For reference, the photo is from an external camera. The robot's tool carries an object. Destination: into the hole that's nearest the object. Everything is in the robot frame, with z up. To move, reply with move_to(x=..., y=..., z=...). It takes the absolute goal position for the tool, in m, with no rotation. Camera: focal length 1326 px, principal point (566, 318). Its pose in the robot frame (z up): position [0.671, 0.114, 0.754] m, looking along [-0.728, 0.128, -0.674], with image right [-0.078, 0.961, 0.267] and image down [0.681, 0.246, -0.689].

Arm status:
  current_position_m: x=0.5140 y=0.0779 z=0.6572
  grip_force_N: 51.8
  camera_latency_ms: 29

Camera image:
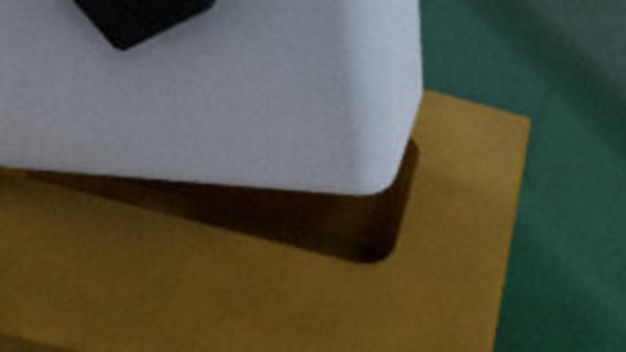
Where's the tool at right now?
x=0.5140 y=0.0779 z=0.6572

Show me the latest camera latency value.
29 ms

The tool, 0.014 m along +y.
move_to(x=0.5140, y=0.0919, z=0.6572)

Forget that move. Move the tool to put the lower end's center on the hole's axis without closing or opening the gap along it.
move_to(x=0.5103, y=0.0767, z=0.6572)
